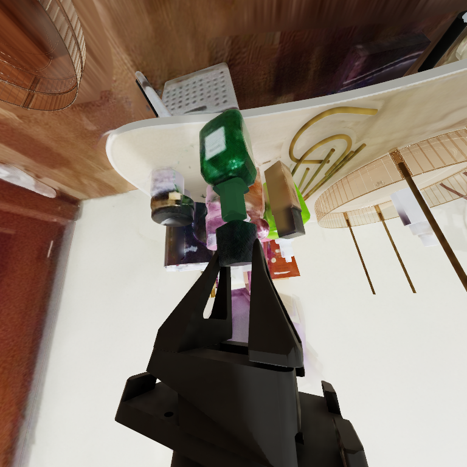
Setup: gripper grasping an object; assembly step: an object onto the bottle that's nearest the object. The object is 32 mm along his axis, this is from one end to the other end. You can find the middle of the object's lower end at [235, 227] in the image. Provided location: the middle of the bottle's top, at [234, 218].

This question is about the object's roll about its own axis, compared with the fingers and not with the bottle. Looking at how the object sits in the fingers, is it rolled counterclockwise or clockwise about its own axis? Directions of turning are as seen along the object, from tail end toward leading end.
counterclockwise
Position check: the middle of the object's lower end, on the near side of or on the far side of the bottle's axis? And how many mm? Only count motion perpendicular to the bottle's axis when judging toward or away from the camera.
Hard to tell from this view: probably between 8.0 mm to the near side and 2.0 mm to the far side. I'd look again from closer, or from another side.
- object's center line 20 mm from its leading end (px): [238, 250]
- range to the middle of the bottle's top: 12.8 cm
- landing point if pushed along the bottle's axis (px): [234, 218]
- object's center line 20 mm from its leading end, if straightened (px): [238, 250]
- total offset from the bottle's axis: 0.1 mm
